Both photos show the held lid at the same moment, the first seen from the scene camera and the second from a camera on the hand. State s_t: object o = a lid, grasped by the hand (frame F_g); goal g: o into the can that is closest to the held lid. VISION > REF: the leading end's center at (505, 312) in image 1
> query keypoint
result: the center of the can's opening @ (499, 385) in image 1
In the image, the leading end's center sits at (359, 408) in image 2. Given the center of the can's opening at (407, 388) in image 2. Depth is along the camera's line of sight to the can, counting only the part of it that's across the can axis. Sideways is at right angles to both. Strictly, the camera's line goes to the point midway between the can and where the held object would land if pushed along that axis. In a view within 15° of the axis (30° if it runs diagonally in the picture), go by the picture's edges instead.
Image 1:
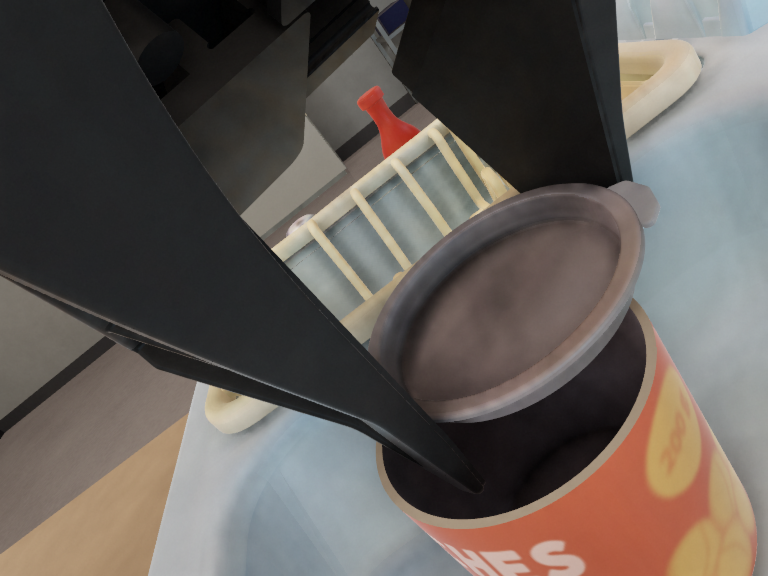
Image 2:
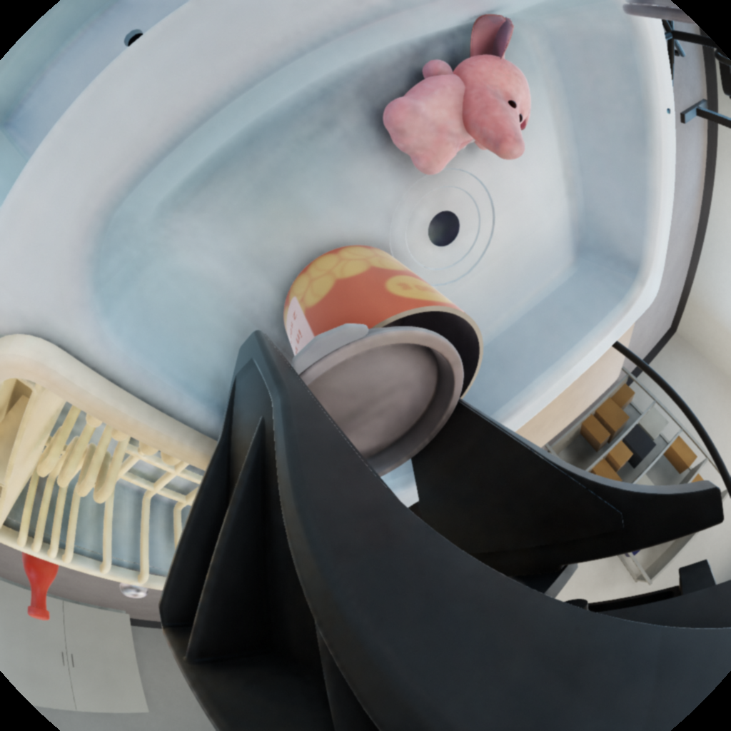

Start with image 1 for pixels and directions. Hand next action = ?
Swing the lid's tail end 3° away from the camera, pivoting on its leading end. Shift the lid 10.4 mm left and 15.3 mm towards the camera. Then slide it straight in.
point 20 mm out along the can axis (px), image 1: (445, 318)
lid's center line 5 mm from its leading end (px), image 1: (494, 297)
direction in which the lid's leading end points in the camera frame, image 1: [0.61, 0.67, 0.44]
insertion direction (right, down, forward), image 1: [0.59, 0.71, 0.39]
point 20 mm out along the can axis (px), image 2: (437, 432)
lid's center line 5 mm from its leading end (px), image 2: (366, 420)
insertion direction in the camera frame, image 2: [-0.38, -0.61, 0.69]
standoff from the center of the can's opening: 3.5 mm
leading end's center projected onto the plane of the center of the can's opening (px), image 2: (355, 401)
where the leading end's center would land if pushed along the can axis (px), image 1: (513, 323)
